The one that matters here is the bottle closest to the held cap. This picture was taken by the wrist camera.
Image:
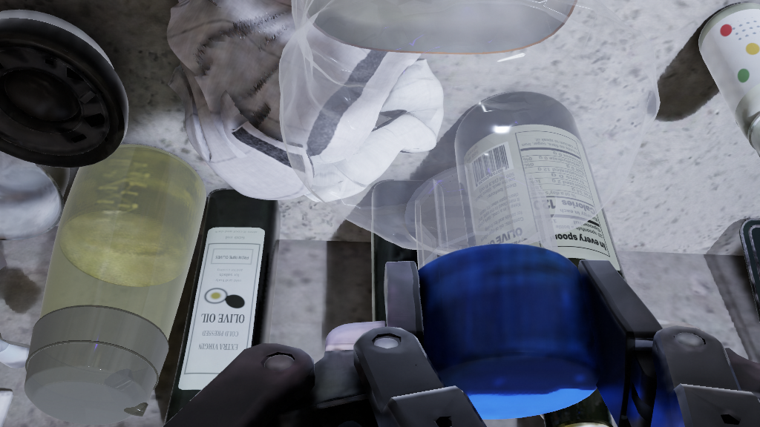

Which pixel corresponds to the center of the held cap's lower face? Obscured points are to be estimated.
(492, 286)
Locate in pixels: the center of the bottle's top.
(488, 274)
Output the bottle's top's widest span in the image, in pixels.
142 px
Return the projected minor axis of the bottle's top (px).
81 px
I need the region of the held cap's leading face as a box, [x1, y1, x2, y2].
[406, 240, 580, 323]
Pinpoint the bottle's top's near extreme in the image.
(482, 230)
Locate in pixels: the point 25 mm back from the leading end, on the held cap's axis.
(503, 385)
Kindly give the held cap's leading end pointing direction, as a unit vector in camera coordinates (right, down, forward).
[-0.01, -0.83, 0.56]
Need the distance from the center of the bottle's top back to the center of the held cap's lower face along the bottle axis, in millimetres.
7 mm
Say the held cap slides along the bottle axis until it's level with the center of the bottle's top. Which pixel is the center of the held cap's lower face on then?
(488, 262)
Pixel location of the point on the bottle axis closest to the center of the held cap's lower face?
(492, 298)
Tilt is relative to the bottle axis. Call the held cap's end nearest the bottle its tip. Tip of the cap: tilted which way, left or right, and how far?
2° to the right
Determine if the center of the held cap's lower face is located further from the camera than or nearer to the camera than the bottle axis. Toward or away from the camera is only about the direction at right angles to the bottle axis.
nearer
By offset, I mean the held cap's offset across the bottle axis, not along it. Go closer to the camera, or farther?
Farther.
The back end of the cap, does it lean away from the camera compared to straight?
Yes
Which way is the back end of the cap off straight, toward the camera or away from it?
Away from the camera, by 7°.
